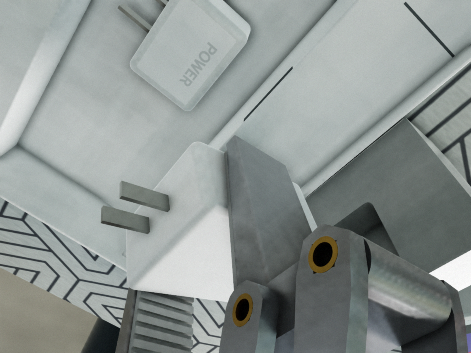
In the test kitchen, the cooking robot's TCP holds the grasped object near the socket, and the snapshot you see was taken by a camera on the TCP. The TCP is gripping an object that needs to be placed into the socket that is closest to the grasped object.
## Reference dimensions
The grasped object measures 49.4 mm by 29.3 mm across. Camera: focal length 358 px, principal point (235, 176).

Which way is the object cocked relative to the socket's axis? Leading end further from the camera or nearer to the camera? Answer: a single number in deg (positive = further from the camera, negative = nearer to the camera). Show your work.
If it were straight, the object would be seen about 52° from end-on
It's seen about 46° from end-on
Its tail end leans 52 - 46 = 6° nearer to the camera, so its leading end points further from the camera
Final answer: 6
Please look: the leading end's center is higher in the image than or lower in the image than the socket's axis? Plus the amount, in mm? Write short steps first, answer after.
Leading end at (270, 245), socket at (335, 260)
Gap along the axis ≈ 37.0 mm
Pushed straight in, it lands at (329, 272)
Its miss has a component of 13.8 px toward the bottom of the picture
Scale that way ≈ 2.19 px/mm
Offset = 13.8 / 2.19 = 6.3 mm
Final answer: lower, 6.3 mm
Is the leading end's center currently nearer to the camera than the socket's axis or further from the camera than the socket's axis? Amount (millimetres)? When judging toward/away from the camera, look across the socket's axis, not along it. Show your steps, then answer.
Leading end at (270, 245), socket at (335, 260)
Gap along the axis ≈ 37.0 mm
Pushed straight in, it lands at (329, 272)
Its miss has a component of 1.4 px further from the camera
Scale that way ≈ 1.7 px/mm
Offset = 1.4 / 1.7 = 0.8 mm
Final answer: further, 0.8 mm
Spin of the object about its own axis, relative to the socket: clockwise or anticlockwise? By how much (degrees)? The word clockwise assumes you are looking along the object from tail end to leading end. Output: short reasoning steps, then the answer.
Across its leading end, its midline runs from (261, 218) to (280, 276)
Matched to the socket, that would run from (261, 218) to (280, 276)
So it's rolled about 0°
Final answer: 0°
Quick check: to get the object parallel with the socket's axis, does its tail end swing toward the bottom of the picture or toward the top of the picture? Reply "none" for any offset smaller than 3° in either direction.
up
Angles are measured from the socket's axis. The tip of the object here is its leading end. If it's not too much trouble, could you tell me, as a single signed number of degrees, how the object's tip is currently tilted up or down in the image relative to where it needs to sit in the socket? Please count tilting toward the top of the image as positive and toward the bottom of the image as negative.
+7°
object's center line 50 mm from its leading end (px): (163, 216)
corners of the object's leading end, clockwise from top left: (228, 247), (300, 184), (326, 243), (241, 304)
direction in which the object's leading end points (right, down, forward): [0.76, 0.30, 0.57]
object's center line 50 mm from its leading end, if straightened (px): (165, 196)
